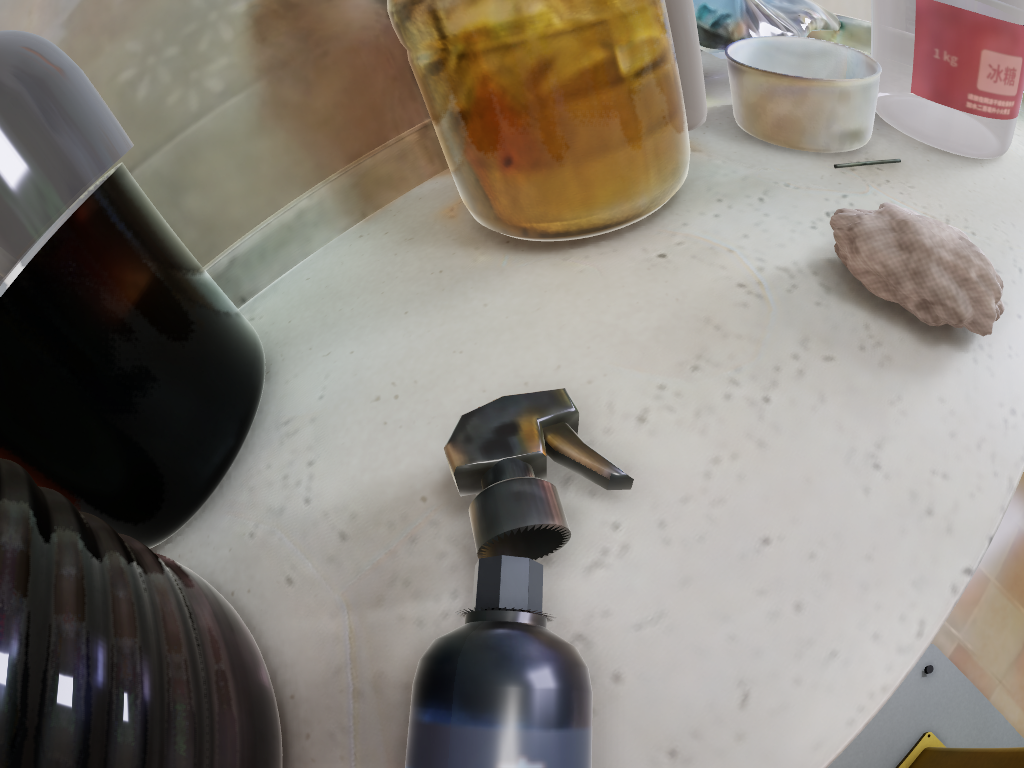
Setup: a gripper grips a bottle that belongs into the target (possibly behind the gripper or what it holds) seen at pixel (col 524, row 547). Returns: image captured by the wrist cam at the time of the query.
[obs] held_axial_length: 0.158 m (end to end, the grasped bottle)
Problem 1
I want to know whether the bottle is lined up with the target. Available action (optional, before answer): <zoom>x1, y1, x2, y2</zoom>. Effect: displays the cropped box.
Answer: <zoom>400, 428, 740, 768</zoom>
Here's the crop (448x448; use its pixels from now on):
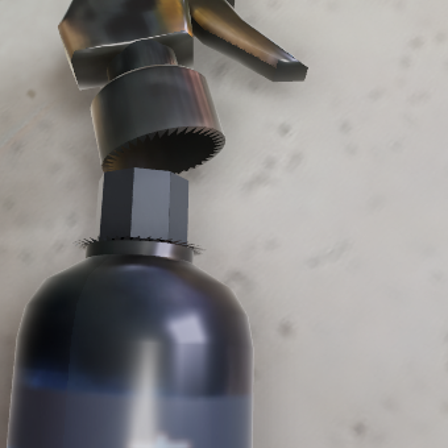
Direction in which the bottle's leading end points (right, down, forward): [0.04, -0.78, 0.62]

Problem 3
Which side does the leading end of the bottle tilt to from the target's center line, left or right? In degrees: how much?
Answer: 15° right
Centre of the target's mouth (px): [164, 156]
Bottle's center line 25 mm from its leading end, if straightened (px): [167, 284]
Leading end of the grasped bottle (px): [143, 181]
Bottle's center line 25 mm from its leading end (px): [137, 287]
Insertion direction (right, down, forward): [-0.21, -0.72, 0.66]
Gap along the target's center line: 0.0050 m
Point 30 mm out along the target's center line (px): [195, 277]

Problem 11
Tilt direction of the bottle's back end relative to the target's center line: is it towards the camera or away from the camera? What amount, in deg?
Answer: 3° away

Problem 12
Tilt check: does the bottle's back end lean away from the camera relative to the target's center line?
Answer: Yes
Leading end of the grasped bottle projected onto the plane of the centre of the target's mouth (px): [138, 162]
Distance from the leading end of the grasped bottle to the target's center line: 0.0061 m
